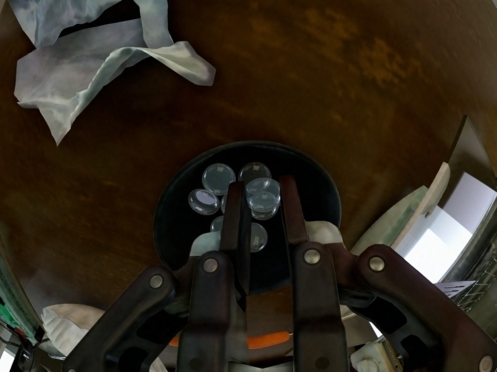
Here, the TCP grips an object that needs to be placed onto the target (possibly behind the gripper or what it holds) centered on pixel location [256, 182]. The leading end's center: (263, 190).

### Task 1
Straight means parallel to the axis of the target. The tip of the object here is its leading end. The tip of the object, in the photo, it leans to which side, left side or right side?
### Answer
right

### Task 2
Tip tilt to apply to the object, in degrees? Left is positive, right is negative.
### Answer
+12°

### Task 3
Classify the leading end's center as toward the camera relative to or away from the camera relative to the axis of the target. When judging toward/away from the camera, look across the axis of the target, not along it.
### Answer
toward

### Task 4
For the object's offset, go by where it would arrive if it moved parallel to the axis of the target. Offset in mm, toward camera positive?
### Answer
2.2 mm

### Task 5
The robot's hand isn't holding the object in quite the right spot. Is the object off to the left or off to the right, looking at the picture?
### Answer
It's off to the right.

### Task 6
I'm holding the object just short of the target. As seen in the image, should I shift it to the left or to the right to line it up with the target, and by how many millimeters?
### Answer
To the left, 2.0 mm

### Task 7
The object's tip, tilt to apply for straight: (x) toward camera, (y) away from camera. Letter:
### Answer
y

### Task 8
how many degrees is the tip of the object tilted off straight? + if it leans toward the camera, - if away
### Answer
+12°
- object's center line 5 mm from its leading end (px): (263, 197)
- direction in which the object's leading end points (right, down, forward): [0.03, -0.65, 0.76]
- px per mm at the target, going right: 1.8
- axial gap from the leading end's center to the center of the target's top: 16.0 mm
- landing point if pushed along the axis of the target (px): (258, 177)
